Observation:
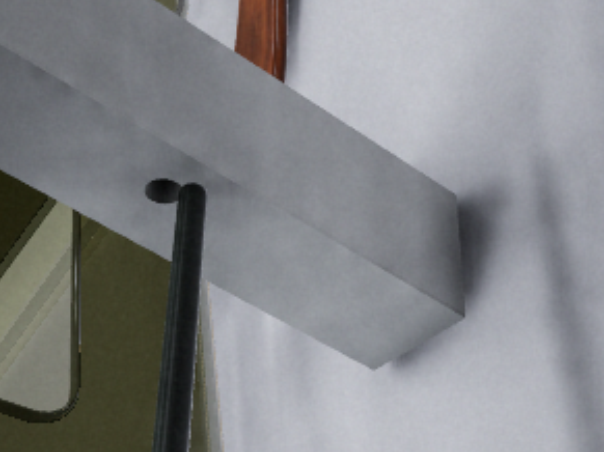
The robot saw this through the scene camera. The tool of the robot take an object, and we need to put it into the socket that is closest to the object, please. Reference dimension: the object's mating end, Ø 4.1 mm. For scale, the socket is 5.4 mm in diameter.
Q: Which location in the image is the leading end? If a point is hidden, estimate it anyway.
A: (193, 188)
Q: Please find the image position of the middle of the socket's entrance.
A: (163, 191)
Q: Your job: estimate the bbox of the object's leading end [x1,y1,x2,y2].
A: [179, 178, 207, 197]
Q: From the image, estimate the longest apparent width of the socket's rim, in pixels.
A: 40 px
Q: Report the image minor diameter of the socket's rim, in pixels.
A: 25 px
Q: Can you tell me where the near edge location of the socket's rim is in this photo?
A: (164, 178)
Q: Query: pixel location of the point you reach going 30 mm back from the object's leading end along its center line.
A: (176, 377)
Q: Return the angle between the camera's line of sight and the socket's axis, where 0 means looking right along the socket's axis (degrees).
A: 50.3°
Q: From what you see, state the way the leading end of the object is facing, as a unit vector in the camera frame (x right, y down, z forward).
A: [0.02, -0.73, 0.68]
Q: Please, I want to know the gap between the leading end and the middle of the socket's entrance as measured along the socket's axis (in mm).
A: 1.5 mm
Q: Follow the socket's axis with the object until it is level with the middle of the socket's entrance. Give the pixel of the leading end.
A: (194, 179)
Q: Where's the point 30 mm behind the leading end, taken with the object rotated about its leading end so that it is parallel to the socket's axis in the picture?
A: (181, 377)
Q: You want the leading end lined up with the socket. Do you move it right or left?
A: left
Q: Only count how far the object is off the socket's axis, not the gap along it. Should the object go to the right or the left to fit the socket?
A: It should go to the left.
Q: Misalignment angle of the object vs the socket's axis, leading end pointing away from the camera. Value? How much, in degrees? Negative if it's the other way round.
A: -0.1
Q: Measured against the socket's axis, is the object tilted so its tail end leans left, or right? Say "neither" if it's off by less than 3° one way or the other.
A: neither
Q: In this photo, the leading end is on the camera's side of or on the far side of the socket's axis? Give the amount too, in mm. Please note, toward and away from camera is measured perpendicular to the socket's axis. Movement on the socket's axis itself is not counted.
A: camera's side, 2.9 mm
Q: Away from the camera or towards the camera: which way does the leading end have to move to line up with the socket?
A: away
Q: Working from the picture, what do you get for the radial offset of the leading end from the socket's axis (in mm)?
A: 4.9 mm
